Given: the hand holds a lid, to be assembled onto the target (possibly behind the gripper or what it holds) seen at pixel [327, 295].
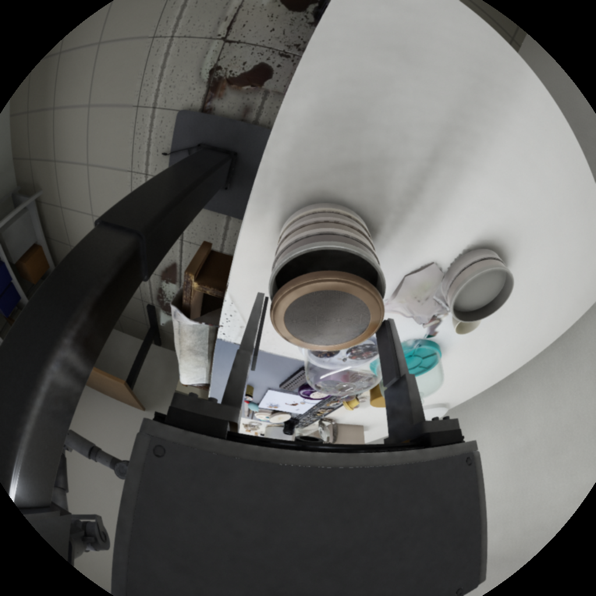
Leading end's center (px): (327, 315)
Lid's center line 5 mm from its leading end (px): (327, 321)
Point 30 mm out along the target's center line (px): (329, 338)
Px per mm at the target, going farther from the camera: 1.2
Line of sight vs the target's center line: 45 deg
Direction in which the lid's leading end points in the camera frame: [0.05, -0.71, 0.70]
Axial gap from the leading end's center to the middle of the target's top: 0.9 mm
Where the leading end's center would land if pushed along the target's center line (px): (327, 314)

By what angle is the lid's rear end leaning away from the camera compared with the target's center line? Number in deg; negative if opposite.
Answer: 0

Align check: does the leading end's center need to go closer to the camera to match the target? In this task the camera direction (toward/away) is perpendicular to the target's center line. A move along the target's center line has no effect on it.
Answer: Yes
